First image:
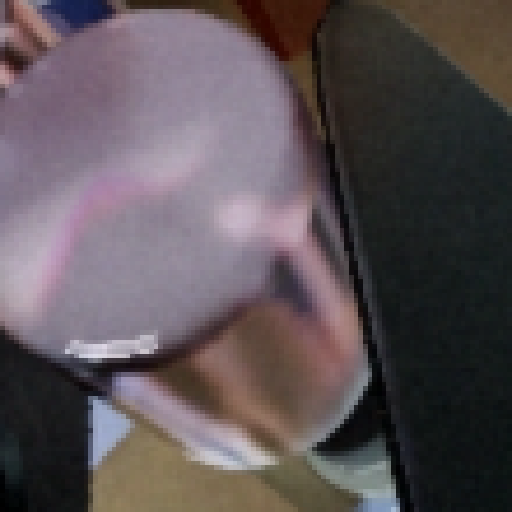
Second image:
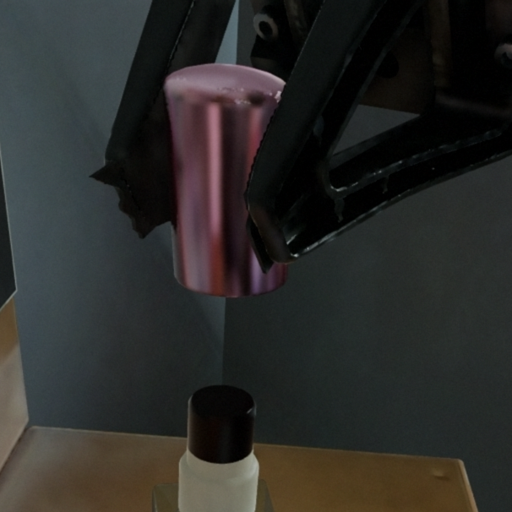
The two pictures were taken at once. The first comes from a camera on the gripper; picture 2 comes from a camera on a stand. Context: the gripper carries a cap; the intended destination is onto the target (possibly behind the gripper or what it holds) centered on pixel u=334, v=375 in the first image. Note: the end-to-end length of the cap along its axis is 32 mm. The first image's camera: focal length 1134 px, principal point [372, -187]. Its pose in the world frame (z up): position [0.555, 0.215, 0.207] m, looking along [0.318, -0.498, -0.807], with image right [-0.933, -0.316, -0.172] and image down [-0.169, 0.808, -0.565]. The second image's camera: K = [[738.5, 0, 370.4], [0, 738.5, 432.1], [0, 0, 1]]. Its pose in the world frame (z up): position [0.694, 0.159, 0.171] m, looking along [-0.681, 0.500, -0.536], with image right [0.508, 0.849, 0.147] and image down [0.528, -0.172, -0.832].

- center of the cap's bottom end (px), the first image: [253, 318]
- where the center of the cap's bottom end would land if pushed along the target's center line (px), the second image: [225, 402]
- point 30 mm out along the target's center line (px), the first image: [247, 302]
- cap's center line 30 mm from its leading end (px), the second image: [228, 82]

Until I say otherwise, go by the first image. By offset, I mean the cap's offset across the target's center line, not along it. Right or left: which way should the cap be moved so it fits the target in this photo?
right
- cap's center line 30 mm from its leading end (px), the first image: [129, 166]

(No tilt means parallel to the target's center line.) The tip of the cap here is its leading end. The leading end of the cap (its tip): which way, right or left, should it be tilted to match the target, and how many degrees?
Right, 3°
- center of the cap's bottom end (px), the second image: [232, 275]

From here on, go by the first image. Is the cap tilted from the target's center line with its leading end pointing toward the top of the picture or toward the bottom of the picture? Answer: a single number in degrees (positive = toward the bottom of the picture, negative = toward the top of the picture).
3

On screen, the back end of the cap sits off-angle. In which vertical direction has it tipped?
Up
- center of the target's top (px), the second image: [222, 400]
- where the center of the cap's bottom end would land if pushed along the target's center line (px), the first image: [325, 376]
